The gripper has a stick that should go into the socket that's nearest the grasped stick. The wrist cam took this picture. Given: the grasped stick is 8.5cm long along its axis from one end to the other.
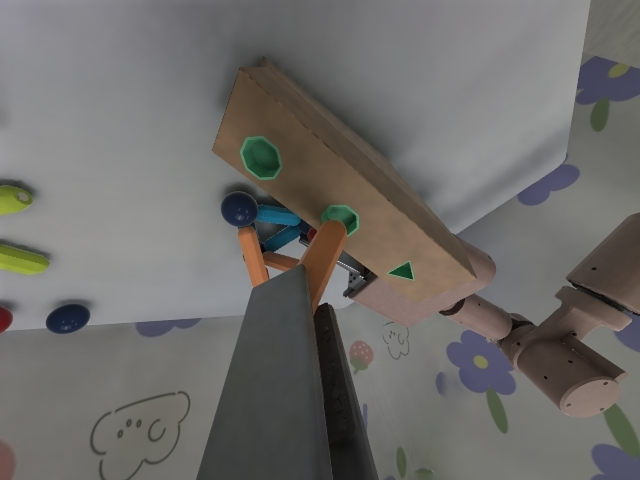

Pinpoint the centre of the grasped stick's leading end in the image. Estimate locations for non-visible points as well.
[336, 226]
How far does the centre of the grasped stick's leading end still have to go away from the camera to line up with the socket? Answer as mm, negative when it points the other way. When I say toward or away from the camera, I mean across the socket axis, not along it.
-2.2
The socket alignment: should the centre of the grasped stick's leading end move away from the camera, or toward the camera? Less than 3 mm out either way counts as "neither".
neither
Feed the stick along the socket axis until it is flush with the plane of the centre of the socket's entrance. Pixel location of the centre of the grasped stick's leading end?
[337, 223]
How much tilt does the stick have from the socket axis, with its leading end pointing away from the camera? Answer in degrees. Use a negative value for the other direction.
-5
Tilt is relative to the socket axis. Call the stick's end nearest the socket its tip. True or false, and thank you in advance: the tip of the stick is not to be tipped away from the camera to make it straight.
False
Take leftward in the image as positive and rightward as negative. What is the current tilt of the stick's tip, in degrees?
-8°
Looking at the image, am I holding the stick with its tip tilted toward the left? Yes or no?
No
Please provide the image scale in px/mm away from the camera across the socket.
1.3
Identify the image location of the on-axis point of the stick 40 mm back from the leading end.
[312, 272]
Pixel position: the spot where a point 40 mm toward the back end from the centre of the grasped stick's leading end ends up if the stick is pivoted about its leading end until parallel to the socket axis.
[323, 271]
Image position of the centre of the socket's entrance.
[339, 221]
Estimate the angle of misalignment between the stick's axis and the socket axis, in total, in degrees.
9 degrees
